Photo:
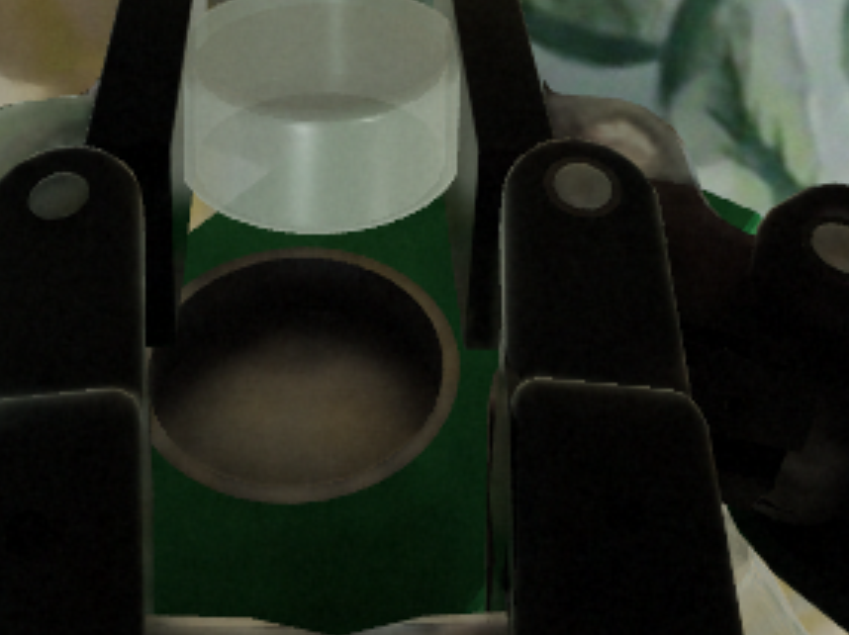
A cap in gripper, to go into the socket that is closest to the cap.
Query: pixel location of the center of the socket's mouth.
[296, 360]
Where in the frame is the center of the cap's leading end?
[320, 154]
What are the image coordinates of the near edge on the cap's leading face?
[322, 241]
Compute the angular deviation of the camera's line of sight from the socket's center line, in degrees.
47°
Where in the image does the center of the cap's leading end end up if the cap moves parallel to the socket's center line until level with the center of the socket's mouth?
[321, 390]
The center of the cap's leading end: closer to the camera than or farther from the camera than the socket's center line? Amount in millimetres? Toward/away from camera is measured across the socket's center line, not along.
Closer, 4 mm
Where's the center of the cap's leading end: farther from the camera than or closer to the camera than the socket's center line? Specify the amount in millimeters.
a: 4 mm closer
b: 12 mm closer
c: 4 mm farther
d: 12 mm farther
a
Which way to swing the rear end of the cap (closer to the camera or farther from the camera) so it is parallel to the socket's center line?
Closer
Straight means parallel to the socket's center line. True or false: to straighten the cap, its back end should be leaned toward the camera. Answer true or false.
true
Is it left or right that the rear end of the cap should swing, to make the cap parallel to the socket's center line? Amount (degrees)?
0°
